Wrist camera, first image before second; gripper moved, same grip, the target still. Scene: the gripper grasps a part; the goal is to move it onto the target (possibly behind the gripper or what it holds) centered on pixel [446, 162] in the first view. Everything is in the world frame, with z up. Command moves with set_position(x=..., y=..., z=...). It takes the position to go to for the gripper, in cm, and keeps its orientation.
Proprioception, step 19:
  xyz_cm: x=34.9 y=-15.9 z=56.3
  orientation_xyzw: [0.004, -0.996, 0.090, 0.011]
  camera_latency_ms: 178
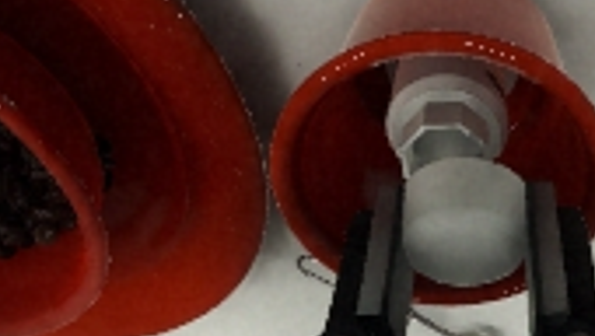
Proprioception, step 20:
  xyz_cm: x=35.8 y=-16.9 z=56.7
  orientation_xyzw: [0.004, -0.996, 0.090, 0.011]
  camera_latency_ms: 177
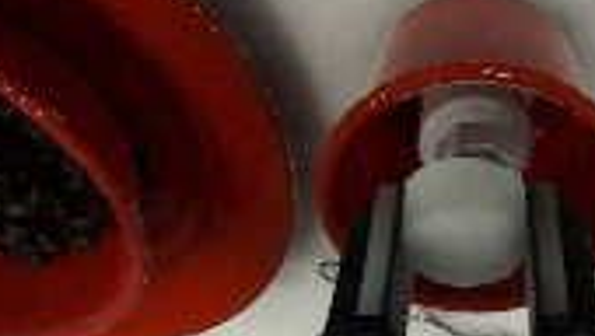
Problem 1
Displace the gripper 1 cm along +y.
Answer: set_position(x=35.8, y=-15.9, z=56.7)
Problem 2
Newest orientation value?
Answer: [0.004, -0.996, 0.090, 0.011]
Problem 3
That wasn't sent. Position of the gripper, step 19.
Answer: x=34.9 y=-15.9 z=56.3
